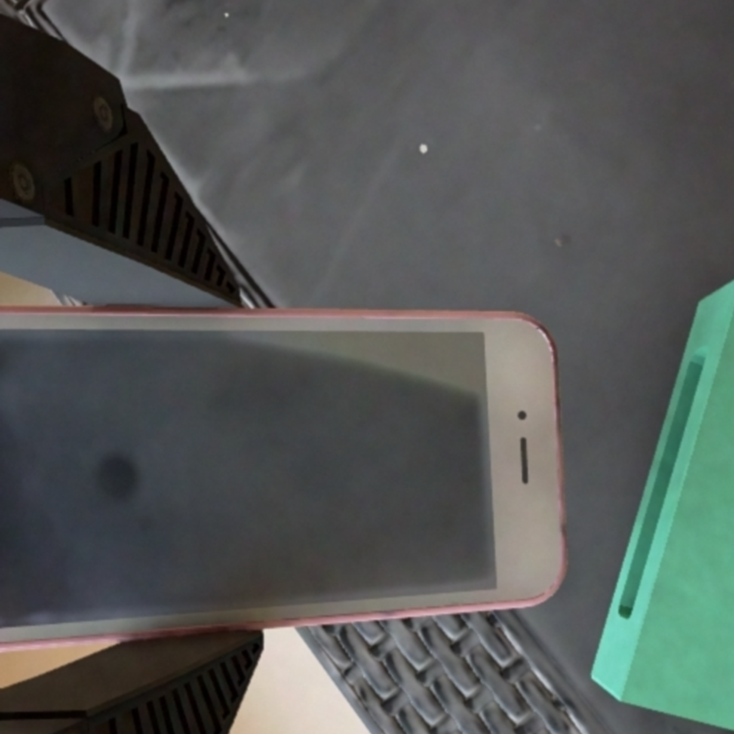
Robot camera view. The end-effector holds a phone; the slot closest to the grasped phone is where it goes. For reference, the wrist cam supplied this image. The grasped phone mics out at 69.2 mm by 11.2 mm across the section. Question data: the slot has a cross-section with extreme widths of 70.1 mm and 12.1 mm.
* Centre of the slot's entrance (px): (662, 482)
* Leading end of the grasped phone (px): (559, 459)
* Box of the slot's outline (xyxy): [616, 343, 710, 620]
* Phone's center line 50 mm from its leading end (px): (347, 467)
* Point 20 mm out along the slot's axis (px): (587, 458)
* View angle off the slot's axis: 73°
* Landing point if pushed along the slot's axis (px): (658, 491)
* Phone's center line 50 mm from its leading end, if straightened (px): (355, 395)

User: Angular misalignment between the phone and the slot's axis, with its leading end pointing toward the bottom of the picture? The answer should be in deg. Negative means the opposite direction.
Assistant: -19

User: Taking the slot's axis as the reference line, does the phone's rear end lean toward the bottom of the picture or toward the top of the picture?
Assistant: Down

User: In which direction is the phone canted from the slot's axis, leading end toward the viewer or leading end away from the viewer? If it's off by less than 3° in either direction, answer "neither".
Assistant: Away

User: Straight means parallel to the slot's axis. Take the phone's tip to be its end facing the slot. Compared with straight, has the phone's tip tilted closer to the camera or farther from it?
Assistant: Farther from the camera.

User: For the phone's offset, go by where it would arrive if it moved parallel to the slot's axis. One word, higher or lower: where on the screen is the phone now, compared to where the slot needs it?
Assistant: lower
